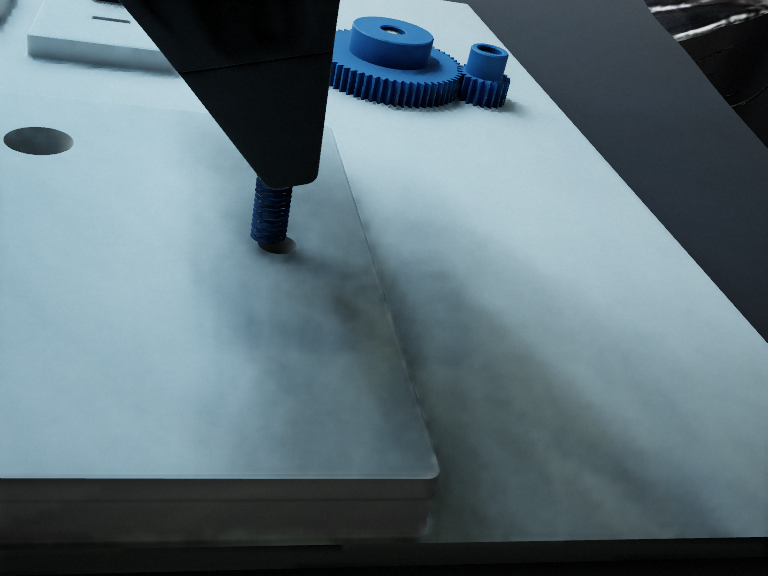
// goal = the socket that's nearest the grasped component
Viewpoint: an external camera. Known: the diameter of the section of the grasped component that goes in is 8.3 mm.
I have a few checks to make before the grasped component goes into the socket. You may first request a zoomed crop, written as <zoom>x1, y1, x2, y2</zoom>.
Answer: <zoom>200, 170, 300, 270</zoom>
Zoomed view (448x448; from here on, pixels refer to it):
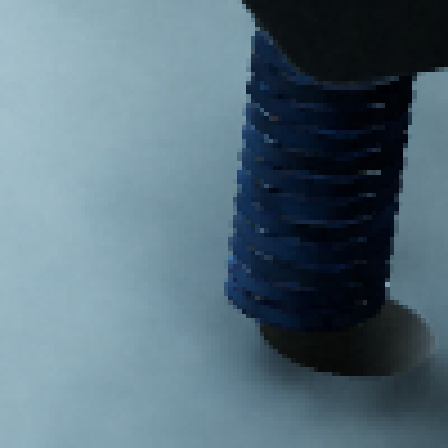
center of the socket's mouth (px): [346, 329]
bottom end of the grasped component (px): [306, 294]
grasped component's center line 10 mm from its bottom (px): [326, 123]
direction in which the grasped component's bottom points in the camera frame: [-0.18, 0.83, 0.53]
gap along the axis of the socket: 2.3 mm
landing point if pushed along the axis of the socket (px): [300, 332]
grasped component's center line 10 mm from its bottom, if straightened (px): [329, 123]
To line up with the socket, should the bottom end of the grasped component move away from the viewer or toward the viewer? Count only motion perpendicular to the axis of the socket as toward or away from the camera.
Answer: away
